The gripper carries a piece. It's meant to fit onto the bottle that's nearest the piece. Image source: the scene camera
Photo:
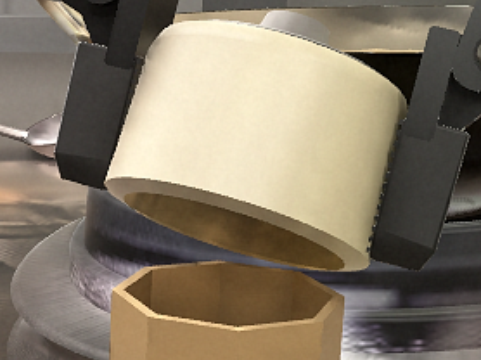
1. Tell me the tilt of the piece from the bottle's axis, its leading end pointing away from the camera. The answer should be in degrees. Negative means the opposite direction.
-24
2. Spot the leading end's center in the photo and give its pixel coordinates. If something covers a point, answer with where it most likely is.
[232, 234]
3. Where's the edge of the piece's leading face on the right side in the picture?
[366, 275]
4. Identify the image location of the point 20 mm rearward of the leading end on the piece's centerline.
[276, 95]
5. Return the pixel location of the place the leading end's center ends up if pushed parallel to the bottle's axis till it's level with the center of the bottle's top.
[229, 293]
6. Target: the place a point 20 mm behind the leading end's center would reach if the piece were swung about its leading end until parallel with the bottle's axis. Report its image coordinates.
[241, 86]
